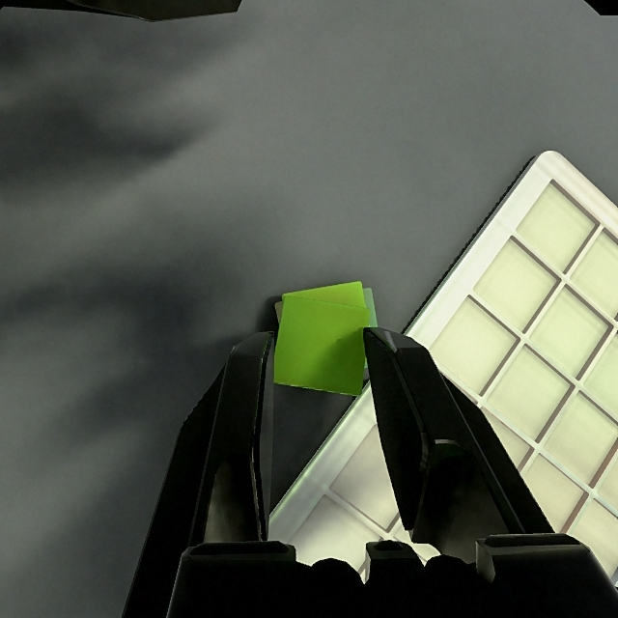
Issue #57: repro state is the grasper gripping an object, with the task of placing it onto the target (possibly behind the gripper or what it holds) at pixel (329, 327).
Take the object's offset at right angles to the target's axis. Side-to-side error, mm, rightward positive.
-4 mm
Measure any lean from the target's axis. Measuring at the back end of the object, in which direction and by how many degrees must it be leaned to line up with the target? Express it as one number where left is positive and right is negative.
-6.2°
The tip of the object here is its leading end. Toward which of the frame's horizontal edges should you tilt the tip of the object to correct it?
Toward the top edge
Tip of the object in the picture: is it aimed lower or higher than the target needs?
lower
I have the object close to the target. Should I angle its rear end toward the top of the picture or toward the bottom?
Bottom
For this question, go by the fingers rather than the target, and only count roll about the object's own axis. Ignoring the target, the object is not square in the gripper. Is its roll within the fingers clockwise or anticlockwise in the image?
Clockwise
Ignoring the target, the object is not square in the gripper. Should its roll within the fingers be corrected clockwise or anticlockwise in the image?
Anticlockwise
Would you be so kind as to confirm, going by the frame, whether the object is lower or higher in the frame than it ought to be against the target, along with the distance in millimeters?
Lower, 5 mm
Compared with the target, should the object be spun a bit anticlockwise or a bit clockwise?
anticlockwise
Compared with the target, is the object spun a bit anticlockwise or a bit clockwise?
clockwise
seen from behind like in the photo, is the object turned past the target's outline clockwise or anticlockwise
clockwise
